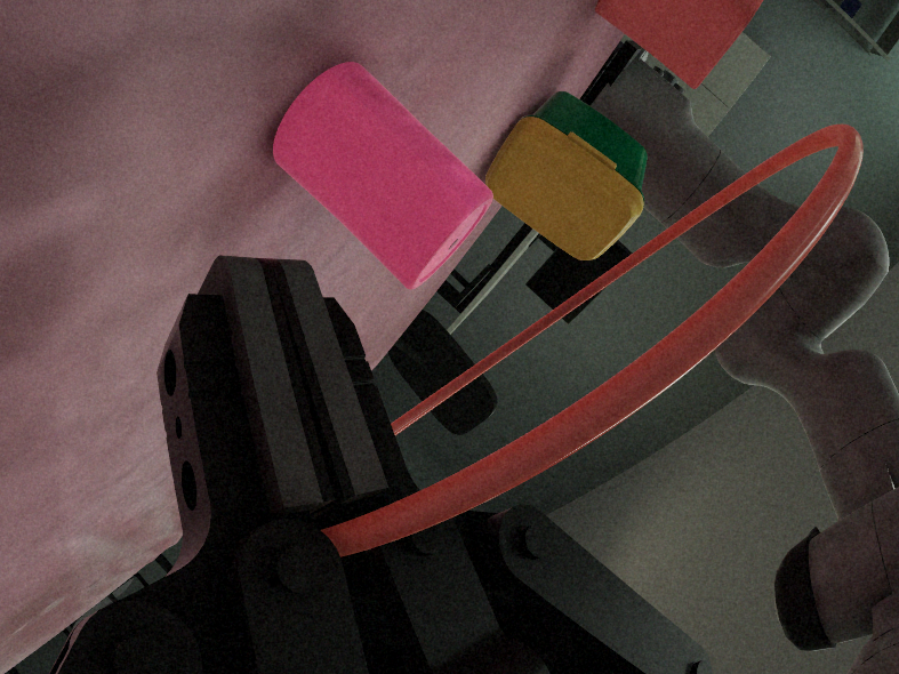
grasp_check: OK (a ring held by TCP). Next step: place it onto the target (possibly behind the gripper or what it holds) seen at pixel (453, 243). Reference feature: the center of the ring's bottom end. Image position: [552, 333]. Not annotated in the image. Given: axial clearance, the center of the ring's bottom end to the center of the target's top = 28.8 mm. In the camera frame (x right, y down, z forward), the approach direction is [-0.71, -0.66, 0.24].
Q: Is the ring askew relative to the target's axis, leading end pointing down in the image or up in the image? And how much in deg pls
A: 13° up
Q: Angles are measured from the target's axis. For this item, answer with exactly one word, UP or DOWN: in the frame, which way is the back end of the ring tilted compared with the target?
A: DOWN
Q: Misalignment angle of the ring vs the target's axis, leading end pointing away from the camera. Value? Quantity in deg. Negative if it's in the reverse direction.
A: 1
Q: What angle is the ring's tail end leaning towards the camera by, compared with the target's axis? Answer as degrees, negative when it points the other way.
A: 1
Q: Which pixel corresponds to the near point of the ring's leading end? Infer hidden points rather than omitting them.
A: [612, 383]
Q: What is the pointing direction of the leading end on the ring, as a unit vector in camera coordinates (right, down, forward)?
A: [-0.53, -0.82, 0.22]
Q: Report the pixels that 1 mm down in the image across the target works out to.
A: 4.7
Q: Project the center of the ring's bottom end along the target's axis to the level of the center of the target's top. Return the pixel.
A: [453, 242]
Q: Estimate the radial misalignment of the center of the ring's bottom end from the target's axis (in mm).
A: 0.2
